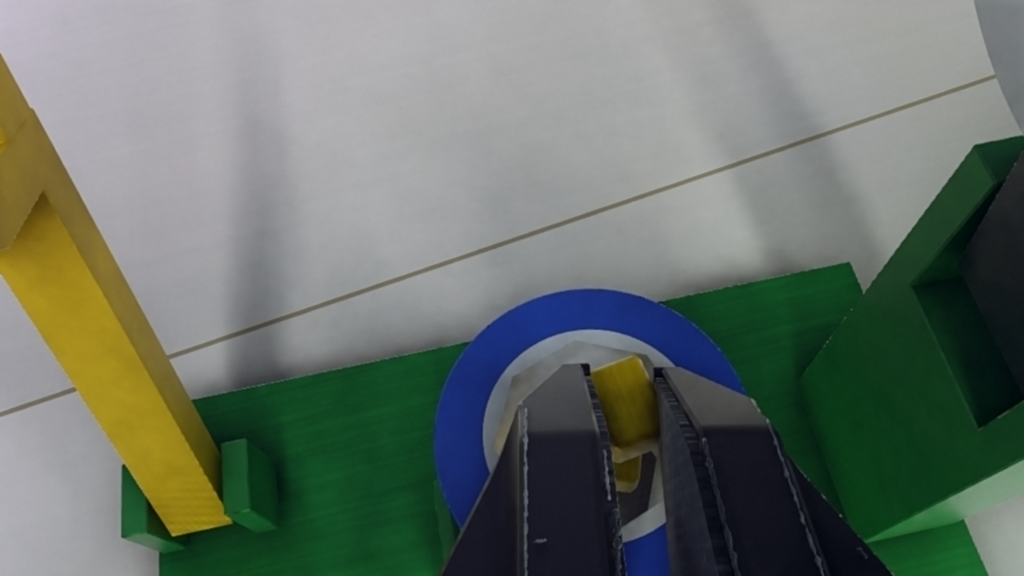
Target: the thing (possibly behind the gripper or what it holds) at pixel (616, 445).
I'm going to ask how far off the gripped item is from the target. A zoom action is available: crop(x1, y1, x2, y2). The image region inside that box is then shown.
crop(540, 366, 750, 576)
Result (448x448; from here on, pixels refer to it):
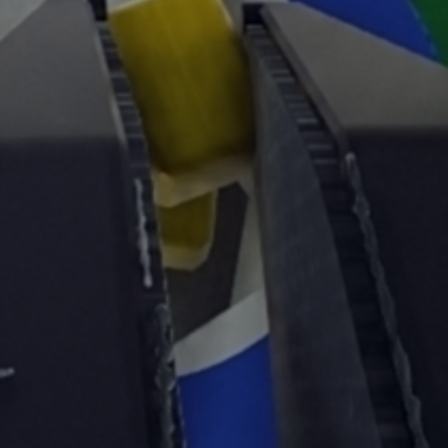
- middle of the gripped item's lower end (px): (176, 112)
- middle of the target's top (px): (164, 168)
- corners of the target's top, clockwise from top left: (117, 89), (226, 103), (213, 251), (100, 235)
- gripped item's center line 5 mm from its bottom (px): (182, 87)
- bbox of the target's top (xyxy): [100, 89, 226, 251]
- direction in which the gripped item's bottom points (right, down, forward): [0.05, 0.44, 0.89]
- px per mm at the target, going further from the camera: 13.3
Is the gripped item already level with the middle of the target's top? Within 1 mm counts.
no
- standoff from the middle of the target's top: 0.0204 m
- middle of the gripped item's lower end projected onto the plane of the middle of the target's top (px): (158, 196)
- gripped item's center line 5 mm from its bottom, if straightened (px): (182, 87)
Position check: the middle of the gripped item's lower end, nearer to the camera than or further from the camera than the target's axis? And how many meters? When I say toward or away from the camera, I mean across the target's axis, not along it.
nearer, 0.0022 m
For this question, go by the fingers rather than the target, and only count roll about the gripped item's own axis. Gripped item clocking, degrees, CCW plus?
+20°
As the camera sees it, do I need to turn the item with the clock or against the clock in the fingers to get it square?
with
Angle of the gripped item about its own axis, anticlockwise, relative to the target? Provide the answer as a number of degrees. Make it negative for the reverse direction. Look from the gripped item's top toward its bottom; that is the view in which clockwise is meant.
29
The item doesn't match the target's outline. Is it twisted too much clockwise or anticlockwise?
anticlockwise
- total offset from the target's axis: 0.0022 m
